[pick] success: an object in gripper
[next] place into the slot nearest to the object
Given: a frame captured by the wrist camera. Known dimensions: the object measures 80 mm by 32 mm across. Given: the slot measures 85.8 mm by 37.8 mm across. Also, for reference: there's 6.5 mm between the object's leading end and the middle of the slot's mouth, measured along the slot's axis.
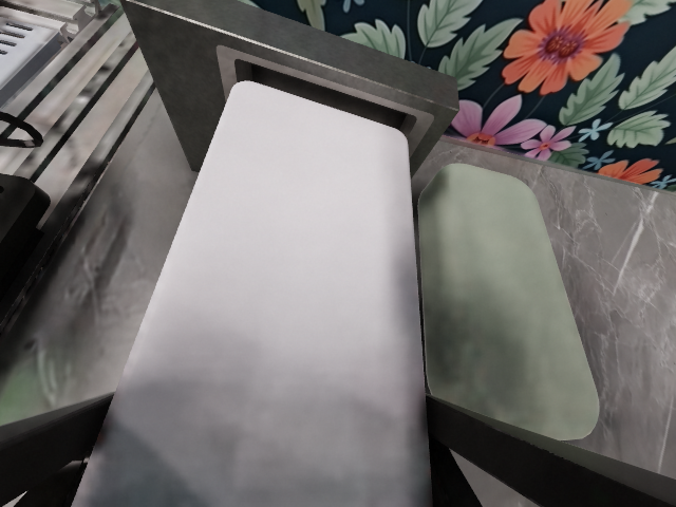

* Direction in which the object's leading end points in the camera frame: [0.07, -0.91, 0.42]
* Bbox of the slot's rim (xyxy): [233, 57, 418, 172]
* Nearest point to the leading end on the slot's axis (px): (321, 133)
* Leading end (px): (321, 133)
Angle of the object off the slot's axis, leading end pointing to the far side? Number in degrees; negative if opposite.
-1
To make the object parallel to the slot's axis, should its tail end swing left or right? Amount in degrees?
5° left
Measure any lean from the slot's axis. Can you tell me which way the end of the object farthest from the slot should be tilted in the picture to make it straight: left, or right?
Left
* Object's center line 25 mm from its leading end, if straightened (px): (311, 169)
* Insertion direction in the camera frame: [0.15, -0.88, 0.45]
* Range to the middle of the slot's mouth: 14.6 cm
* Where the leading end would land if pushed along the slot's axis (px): (323, 124)
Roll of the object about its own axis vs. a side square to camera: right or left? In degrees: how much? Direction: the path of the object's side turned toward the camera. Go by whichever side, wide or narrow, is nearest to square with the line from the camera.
7° right
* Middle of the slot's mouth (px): (323, 124)
